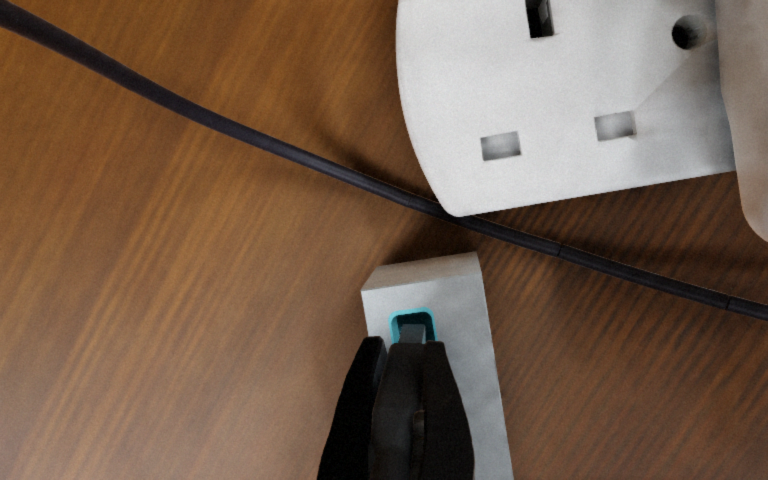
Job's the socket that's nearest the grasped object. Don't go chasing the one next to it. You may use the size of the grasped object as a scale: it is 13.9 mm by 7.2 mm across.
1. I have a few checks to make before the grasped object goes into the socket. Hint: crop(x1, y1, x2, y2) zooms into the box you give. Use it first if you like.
crop(300, 180, 600, 480)
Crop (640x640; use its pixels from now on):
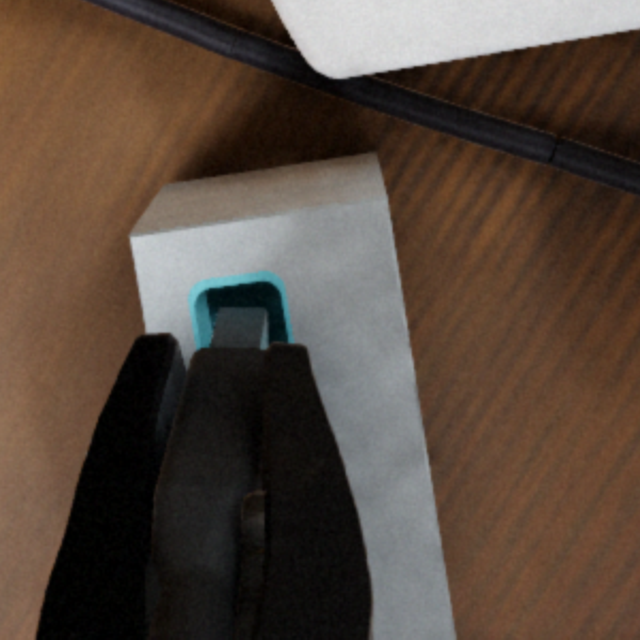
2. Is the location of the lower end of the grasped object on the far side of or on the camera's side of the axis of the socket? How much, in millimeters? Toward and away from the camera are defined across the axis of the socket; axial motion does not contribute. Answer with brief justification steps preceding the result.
Leading end at (244, 368), socket at (247, 362)
Gap along the axis ≈ 2.3 mm
Pushed straight in, it lands at (245, 361)
Its miss has a component of 0.3 px towards the camera
Scale that way ≈ 10.46 px/mm
Offset = 0.3 / 10.46 = 0.0 mm
=> 0.0 mm
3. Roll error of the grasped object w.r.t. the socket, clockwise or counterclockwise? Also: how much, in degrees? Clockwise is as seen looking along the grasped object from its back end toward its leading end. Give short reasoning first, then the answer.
Across its leading end, its midline runs from (220, 367) to (268, 368)
Matched to the socket, that would run from (220, 371) to (268, 365)
So it's rolled about 9° clockwise
=> clockwise, 9 degrees
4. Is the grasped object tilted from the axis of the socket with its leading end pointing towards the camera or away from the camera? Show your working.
If it were straight, the grasped object would be seen about 16° from end-on
It's seen about 25° from end-on
Its back end leans 25 - 16 = 9° away from the camera, so its leading end points towards the camera
=> towards
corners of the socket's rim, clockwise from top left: (191, 290), (278, 278), (303, 434), (217, 445)
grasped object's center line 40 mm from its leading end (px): (195, 622)
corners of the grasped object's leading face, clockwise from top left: (218, 307), (267, 307), (269, 428), (221, 427)
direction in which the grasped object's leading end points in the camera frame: [0.12, -0.28, 0.95]
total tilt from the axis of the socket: 10 degrees
